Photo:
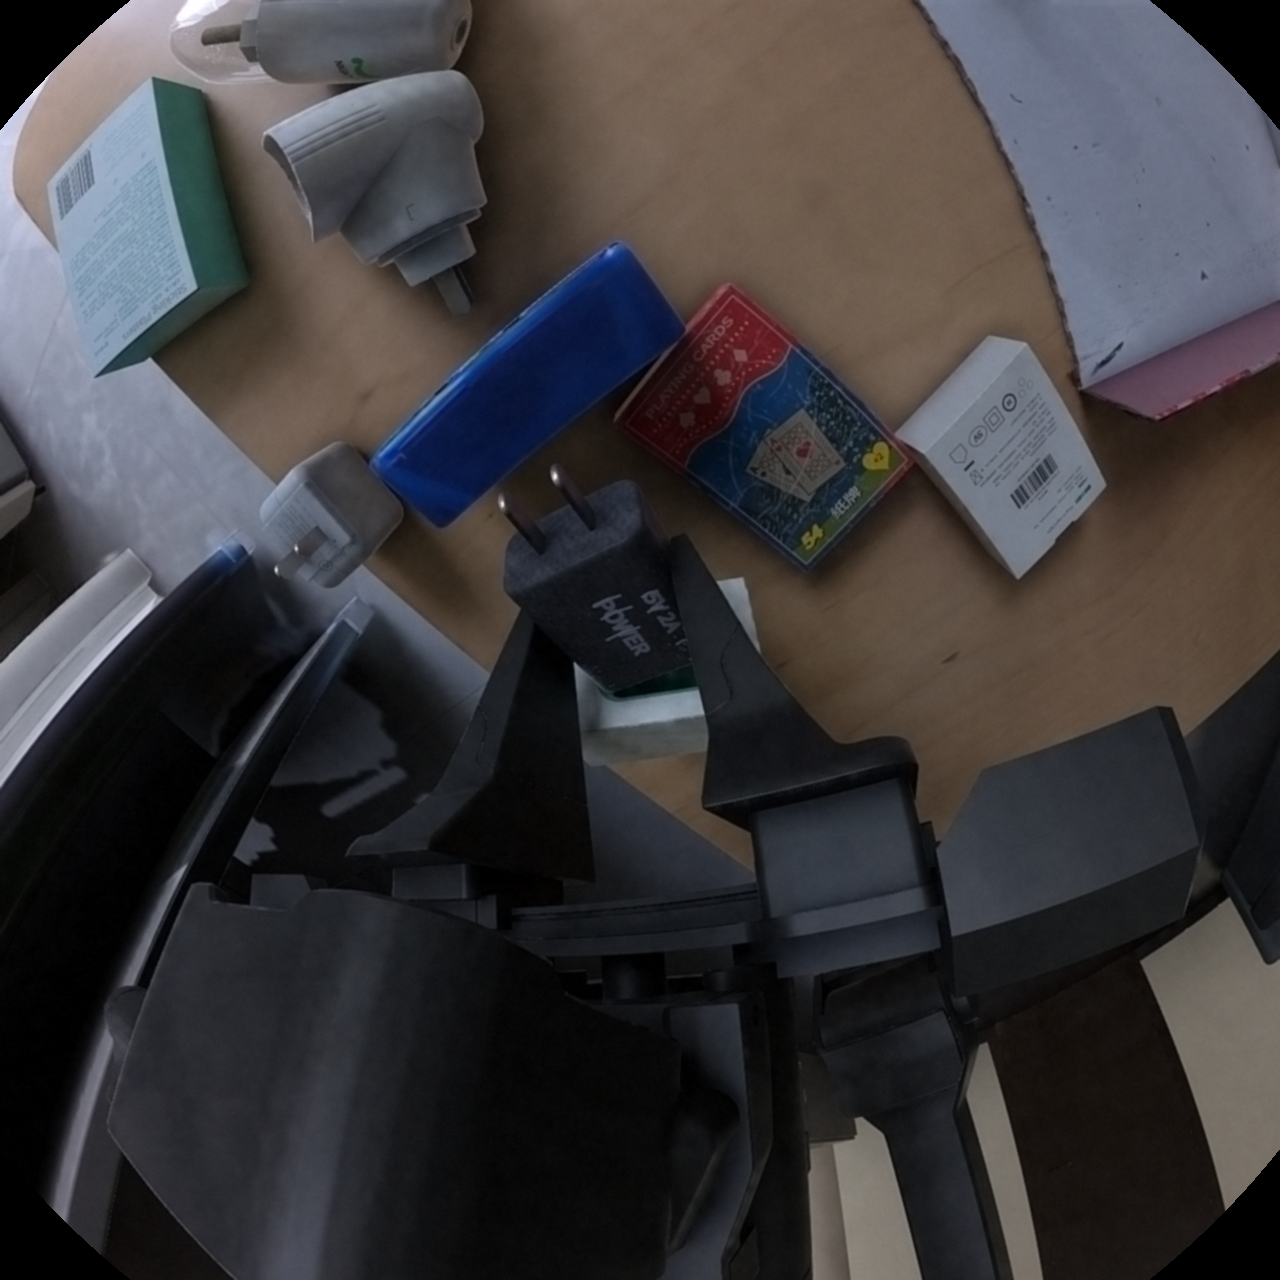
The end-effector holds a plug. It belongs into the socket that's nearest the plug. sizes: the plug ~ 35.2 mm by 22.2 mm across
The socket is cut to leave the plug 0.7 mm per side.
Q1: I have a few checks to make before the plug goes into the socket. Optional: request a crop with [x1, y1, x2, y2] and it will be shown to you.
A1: [420, 410, 820, 810]
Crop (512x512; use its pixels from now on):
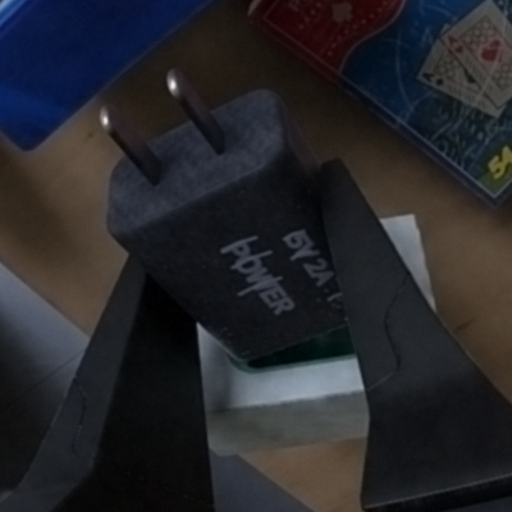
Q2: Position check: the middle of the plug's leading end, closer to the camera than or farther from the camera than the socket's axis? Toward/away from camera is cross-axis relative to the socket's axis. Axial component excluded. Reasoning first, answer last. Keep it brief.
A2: Leading end at [301, 301], socket at [312, 310]
Gap along the axis ≈ 7.2 mm
Pushed straight in, it lands at [305, 315]
Its miss has a component of 2.7 px closer to the camera
Scale that way ≈ 4.08 px/mm
Offset = 2.7 / 4.08 = 0.7 mm
So: closer
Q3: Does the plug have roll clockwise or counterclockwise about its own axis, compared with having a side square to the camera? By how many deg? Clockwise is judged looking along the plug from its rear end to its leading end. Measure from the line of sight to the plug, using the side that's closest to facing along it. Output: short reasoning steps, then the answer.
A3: Across its leading end, its midline runs from [229, 328] to [377, 271]
Square to the camera, that would run from [236, 351] to [366, 250]
So it's rolled about 23° clockwise
So: clockwise, 23°
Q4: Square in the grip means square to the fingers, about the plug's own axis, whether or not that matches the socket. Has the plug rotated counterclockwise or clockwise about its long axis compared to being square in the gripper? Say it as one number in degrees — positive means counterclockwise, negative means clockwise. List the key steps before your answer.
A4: Across its leading end, its midline runs from [229, 328] to [377, 271]
Square in the fingers, that would run from [229, 323] to [378, 277]
So it's rolled about 5° counterclockwise
So: +5
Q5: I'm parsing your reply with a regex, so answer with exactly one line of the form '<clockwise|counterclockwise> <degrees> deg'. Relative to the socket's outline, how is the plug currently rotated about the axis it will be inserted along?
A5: counterclockwise 4 deg
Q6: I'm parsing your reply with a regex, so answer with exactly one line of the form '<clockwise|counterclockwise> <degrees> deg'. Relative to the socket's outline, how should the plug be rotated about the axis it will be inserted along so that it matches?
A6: clockwise 4 deg
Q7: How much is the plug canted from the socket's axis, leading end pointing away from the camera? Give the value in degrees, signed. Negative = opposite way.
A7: -14
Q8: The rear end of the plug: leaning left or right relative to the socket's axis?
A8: left
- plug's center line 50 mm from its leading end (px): [174, 140]
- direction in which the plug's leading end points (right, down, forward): [0.44, 0.54, 0.72]
